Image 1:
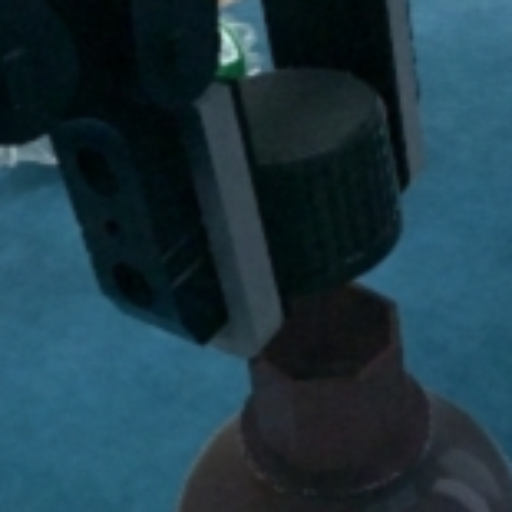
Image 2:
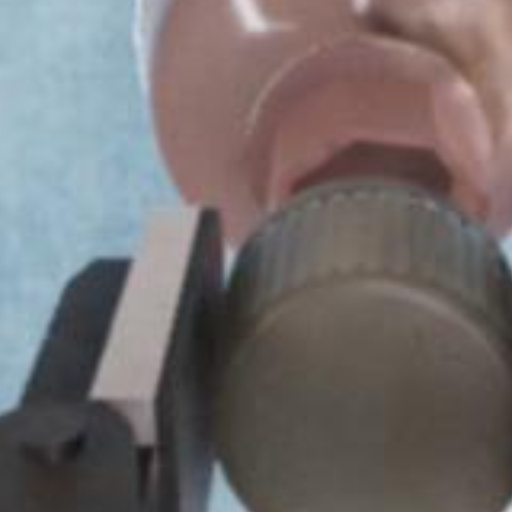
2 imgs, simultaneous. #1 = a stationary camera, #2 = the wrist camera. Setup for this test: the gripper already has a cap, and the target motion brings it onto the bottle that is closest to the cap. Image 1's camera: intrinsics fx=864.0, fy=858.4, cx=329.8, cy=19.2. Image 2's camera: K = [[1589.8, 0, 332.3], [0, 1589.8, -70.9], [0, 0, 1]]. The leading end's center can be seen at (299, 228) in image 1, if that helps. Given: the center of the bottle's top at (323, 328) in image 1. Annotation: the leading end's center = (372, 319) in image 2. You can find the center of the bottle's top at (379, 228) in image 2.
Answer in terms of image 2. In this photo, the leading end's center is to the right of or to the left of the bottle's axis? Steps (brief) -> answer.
Leading end at (372, 319), bottle at (379, 228)
Gap along the axis ≈ 19.7 mm
Pushed straight on, it lands at (358, 225)
Its miss has a component of 19.4 px to the left
Scale that way ≈ 9.01 px/mm
Offset = 19.4 / 9.01 = 2.2 mm
Answer: Left
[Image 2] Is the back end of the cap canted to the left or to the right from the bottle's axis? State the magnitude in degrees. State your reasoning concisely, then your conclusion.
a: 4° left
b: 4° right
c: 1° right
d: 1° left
Leading end at (372, 319)
10 mm back along its center line: (372, 372)
If it were straight, that would be at (380, 375)
The difference has a component of 7.4 px to the left
At about 10.75 px/mm, that's 7.4 / 10.75 = 0.7 mm
Its back end leans asin(0.7 / 10) = 4° that way, so its leading end points to the right
Answer: a
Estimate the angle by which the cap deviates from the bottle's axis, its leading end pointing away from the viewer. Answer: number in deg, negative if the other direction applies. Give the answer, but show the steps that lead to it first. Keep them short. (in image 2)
Leading end at (372, 319)
10 mm back along its center line: (372, 372)
If it were straight, that would be at (380, 375)
The difference has a component of 3.9 px toward the viewer
At about 9.36 px/mm, that's 3.9 / 9.36 = 0.4 mm
Its back end leans asin(0.4 / 10) = 2° that way, so its leading end points away from the viewer
Answer: 2
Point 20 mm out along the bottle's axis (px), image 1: (310, 219)
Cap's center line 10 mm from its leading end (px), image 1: (286, 170)
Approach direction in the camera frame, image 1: [0.09, 0.93, 0.34]
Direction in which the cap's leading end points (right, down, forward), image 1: [0.16, 0.91, 0.38]
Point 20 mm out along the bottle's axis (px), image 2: (395, 324)
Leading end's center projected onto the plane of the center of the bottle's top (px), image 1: (312, 336)
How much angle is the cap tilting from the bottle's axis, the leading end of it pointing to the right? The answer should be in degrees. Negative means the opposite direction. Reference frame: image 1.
4
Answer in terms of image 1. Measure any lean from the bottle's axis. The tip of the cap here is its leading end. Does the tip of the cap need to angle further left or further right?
Further left
